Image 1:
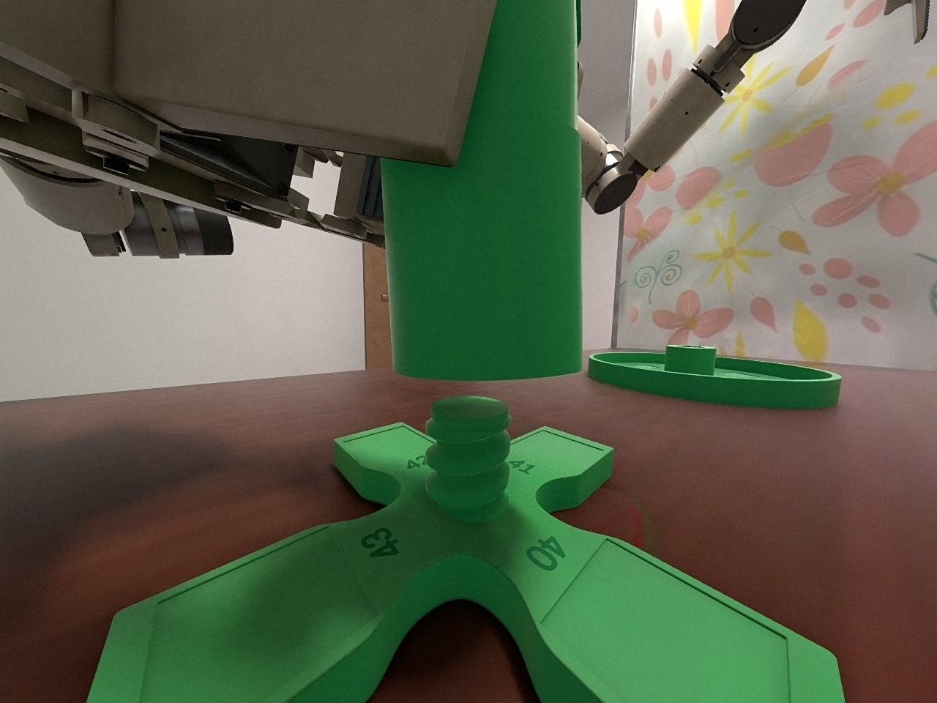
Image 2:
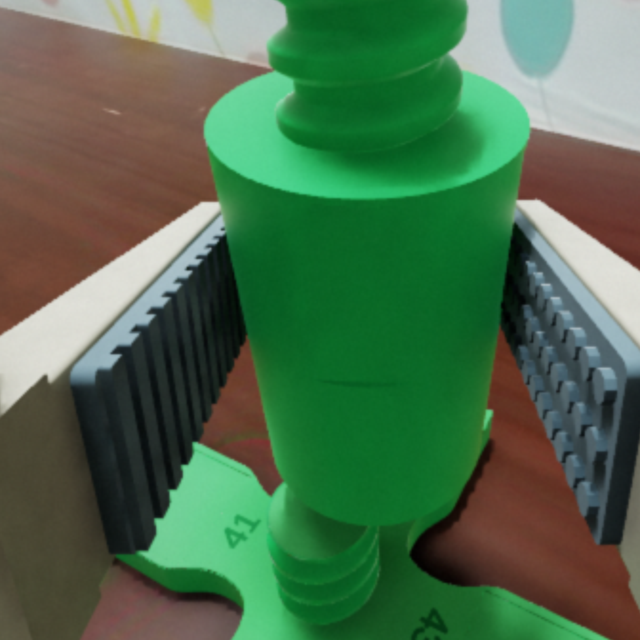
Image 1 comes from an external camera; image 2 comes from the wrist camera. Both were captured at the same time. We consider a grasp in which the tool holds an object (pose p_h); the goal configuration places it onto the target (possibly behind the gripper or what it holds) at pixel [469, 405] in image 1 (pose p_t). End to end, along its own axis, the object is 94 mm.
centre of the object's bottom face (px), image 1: (491, 362)
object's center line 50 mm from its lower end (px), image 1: (483, 122)
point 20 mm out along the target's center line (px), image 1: (470, 333)
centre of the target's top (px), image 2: (319, 509)
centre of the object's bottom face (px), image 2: (376, 429)
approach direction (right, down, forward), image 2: [0.00, 0.79, 0.61]
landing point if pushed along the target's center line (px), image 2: (377, 472)
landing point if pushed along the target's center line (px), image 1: (489, 424)
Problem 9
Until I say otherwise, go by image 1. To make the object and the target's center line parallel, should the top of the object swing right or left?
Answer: right
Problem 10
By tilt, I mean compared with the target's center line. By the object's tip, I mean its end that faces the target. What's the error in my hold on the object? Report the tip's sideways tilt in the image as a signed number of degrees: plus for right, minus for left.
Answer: 3°
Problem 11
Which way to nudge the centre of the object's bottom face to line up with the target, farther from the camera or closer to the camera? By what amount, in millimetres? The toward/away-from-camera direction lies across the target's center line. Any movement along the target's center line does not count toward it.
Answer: farther, 14.0 mm
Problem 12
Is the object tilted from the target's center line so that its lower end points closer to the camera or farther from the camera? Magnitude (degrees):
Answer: closer, 1 deg
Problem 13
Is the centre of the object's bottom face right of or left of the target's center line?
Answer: right
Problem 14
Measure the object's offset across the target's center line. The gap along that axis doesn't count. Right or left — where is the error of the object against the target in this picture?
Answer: Right
